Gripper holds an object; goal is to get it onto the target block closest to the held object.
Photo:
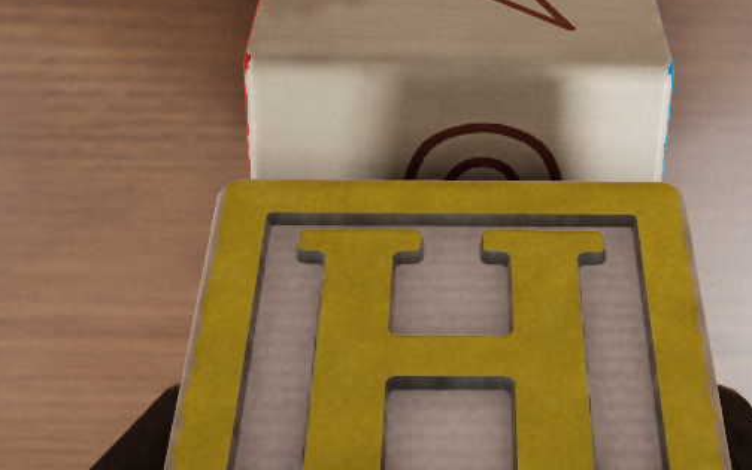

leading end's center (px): (451, 335)
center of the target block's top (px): (455, 239)
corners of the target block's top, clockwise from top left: (238, 57), (679, 65), (643, 398), (254, 394)
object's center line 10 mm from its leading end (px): (449, 455)
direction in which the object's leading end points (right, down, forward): [-0.02, -0.58, 0.81]
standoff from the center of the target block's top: 0.0072 m
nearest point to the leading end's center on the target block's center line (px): (455, 302)
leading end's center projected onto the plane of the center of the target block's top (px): (451, 270)
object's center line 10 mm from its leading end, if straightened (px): (451, 439)

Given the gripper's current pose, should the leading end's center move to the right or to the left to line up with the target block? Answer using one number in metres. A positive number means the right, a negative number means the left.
0.0003

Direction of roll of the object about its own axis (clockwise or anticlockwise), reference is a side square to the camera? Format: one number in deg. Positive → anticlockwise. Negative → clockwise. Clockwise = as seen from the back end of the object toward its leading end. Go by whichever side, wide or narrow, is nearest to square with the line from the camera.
0

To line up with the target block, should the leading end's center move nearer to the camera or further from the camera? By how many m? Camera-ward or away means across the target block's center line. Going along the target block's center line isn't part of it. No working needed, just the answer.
0.0029 m nearer

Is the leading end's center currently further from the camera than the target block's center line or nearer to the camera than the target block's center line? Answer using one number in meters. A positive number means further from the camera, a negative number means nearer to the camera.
0.0029

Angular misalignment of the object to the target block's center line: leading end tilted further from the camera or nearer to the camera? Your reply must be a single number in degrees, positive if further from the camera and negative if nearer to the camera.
-9

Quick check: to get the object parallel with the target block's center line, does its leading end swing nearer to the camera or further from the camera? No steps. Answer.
further

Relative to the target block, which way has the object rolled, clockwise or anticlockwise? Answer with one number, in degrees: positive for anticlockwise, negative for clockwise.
1

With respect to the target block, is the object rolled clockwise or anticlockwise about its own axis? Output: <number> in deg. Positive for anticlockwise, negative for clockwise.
1

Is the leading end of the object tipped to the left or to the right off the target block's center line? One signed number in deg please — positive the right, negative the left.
1
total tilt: 9°
